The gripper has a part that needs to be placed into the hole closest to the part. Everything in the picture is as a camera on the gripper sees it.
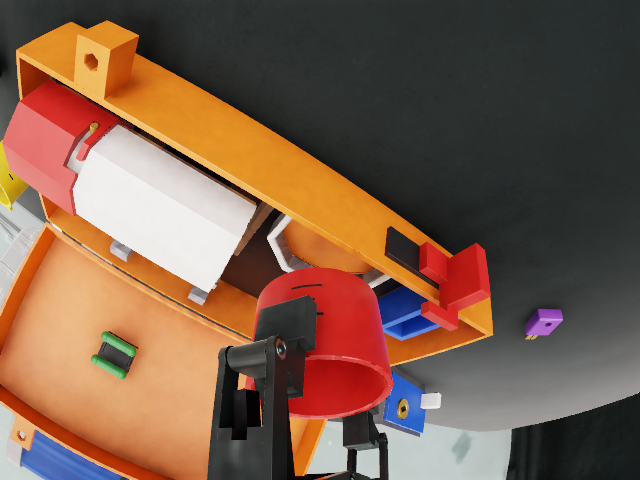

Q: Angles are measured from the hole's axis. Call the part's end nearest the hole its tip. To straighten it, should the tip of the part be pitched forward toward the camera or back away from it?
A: The tip should be pitched forward toward the camera.
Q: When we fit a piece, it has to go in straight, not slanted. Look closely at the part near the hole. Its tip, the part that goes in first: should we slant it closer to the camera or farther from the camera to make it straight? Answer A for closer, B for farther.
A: A
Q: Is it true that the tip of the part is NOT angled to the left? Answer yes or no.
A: no
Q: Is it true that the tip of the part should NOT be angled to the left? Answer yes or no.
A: yes
